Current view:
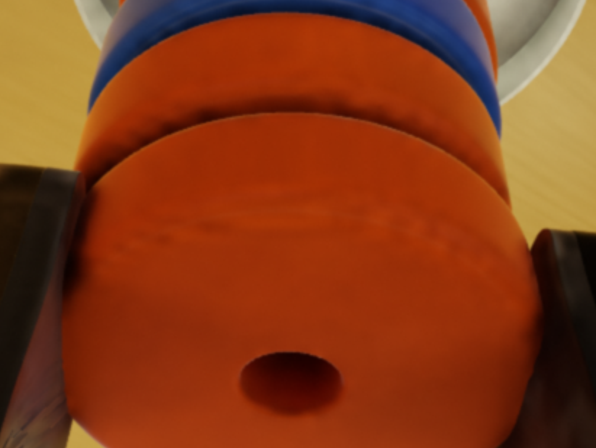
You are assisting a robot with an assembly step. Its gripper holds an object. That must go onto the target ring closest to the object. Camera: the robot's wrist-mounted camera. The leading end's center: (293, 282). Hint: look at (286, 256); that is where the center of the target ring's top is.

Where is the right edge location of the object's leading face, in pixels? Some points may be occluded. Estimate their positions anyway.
(525, 290)

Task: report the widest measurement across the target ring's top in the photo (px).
449 px

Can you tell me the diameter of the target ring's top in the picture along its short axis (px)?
280 px

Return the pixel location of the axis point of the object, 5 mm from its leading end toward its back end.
(292, 332)

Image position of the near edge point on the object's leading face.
(299, 102)

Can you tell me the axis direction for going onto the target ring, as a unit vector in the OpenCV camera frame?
[0.04, -0.71, 0.71]

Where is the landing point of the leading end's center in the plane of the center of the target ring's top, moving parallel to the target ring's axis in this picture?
(294, 254)

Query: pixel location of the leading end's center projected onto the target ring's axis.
(285, 284)

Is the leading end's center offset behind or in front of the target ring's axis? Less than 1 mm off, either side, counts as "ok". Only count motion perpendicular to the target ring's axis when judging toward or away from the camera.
ok

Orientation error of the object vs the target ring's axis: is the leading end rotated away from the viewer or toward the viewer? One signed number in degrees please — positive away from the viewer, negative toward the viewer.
4

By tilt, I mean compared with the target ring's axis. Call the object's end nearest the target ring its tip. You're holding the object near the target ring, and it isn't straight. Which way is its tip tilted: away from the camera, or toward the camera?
away
